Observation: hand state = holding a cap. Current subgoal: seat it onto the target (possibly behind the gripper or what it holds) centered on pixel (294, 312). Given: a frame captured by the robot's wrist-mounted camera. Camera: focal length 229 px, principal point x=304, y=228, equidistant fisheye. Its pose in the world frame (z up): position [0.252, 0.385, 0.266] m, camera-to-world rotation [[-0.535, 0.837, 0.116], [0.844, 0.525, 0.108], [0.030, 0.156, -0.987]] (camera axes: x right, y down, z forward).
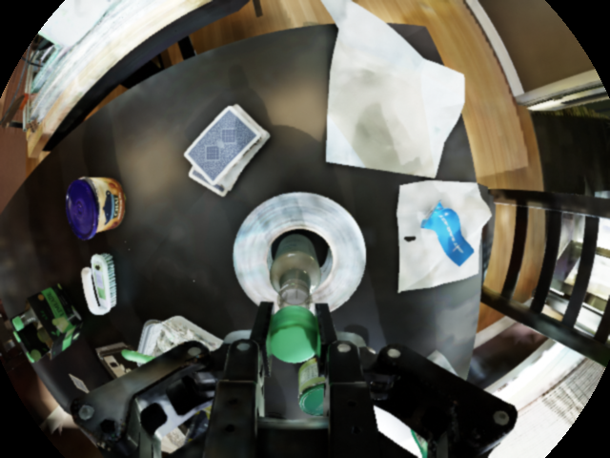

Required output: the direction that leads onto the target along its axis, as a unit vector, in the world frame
[0.00, 0.00, -1.00]
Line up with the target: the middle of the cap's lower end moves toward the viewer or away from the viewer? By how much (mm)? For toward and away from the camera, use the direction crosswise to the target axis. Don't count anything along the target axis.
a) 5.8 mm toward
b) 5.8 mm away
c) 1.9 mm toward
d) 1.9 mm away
b
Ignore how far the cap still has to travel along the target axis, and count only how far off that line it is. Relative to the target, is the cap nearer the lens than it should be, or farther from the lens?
Nearer
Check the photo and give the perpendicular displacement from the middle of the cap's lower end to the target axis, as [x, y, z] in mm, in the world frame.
[5.0, 2.9, 0.0]
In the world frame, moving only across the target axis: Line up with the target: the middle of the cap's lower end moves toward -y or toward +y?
+y
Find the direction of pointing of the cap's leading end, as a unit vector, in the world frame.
[-0.01, -0.01, -1.00]
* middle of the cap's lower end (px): x=294, y=324
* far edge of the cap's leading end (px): x=293, y=342
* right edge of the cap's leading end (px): x=317, y=325
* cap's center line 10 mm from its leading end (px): x=294, y=335
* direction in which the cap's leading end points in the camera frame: [-0.04, -0.17, 0.98]
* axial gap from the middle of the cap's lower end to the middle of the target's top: 24.5 mm
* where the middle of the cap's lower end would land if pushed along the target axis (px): x=294, y=304
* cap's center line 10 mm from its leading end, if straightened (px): x=293, y=335
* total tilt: 1°
